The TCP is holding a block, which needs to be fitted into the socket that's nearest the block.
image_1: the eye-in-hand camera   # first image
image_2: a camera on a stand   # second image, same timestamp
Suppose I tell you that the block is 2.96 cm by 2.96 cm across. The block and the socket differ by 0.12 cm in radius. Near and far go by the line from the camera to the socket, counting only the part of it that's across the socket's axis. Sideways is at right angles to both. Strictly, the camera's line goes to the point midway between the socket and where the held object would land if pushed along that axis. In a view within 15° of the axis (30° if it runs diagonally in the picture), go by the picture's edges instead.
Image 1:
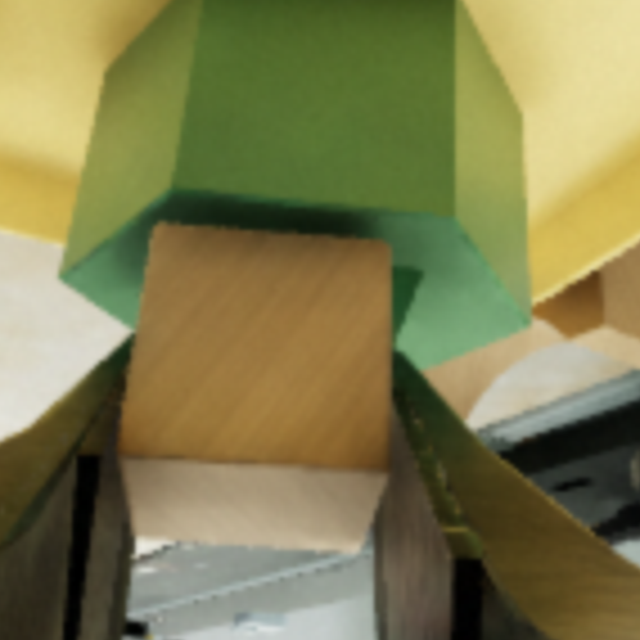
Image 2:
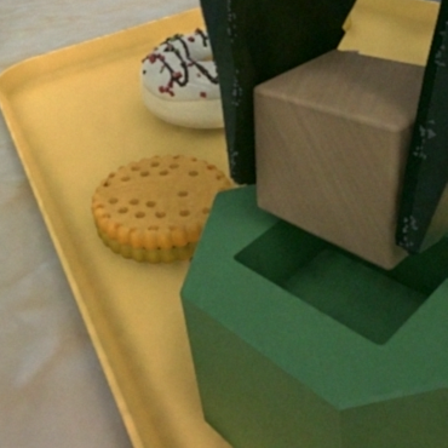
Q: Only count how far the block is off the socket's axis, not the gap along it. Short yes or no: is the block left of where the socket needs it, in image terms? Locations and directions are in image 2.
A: No
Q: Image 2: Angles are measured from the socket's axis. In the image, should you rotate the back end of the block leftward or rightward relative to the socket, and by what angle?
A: Leftward, 4°
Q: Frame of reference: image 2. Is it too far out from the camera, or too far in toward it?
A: Too far out from the camera, 12 mm.
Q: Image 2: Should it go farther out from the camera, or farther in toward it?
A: Farther in toward the camera, 12 mm.
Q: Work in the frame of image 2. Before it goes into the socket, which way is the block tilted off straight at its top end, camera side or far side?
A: Far side
